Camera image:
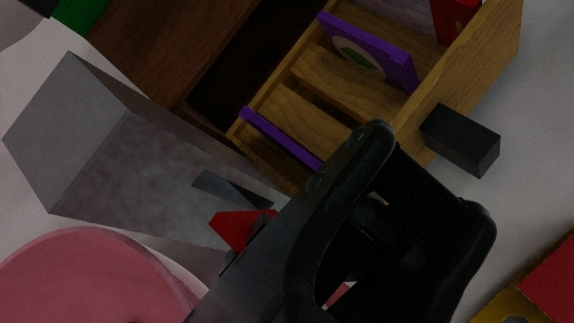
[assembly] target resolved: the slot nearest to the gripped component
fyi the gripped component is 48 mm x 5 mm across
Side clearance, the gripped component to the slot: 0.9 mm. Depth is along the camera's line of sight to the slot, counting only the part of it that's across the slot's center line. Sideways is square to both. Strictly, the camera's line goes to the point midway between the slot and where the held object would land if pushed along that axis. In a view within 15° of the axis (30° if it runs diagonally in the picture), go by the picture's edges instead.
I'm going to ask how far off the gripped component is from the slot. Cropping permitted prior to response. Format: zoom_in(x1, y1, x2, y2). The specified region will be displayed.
zoom_in(150, 53, 420, 323)
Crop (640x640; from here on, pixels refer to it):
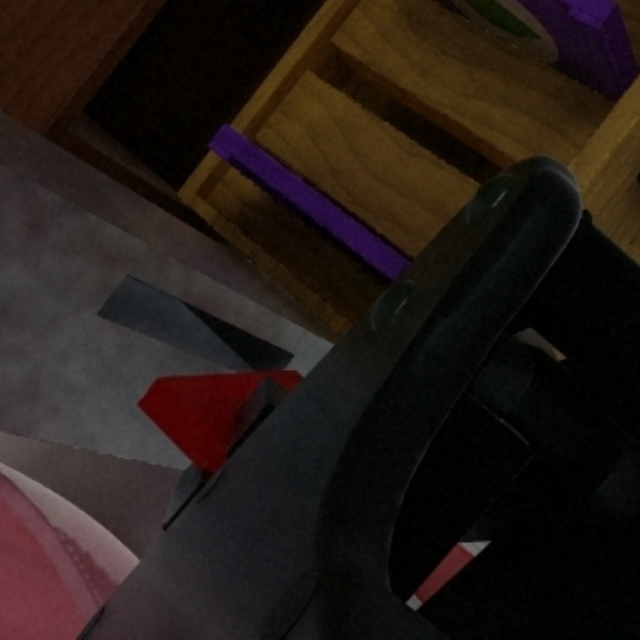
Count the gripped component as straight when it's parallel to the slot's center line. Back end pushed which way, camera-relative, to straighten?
Toward the camera.
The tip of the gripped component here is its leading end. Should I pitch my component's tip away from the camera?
Yes.
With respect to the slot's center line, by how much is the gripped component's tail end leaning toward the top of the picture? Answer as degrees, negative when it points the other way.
0
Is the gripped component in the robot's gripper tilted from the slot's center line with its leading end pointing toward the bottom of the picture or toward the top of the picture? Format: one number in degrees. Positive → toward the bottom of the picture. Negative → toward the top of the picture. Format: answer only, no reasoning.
0
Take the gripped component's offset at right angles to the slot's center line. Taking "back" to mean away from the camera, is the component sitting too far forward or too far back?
too far back
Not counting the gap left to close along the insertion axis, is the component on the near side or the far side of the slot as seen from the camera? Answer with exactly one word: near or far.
far
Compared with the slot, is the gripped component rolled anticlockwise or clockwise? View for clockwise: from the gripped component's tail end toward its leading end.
anticlockwise
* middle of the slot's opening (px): (209, 337)
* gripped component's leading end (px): (226, 384)
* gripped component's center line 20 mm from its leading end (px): (320, 475)
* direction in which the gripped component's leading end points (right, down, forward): [-0.71, -0.62, 0.32]
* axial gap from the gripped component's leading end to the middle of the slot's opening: 6.3 mm
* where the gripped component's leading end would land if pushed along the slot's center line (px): (201, 359)
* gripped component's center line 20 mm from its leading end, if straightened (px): (314, 469)
